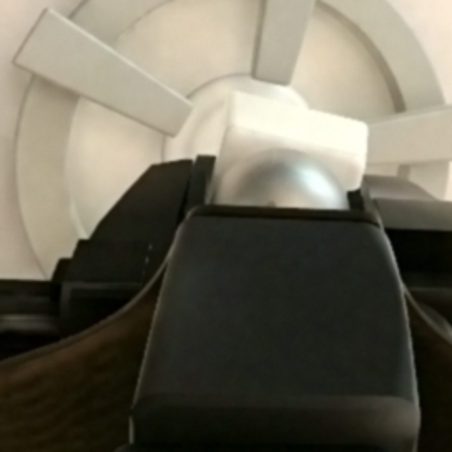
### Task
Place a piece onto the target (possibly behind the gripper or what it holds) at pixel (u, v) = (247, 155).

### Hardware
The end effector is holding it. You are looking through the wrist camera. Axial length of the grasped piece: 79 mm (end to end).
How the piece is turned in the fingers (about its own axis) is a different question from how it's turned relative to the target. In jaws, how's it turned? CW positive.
+11°
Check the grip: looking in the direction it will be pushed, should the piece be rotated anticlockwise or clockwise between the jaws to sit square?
It should be rotated anticlockwise between the jaws.
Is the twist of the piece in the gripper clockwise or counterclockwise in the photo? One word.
clockwise
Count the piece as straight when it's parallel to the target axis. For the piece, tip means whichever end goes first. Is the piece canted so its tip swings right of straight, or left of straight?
Right
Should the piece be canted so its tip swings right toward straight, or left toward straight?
Left
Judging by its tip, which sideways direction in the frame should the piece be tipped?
Left
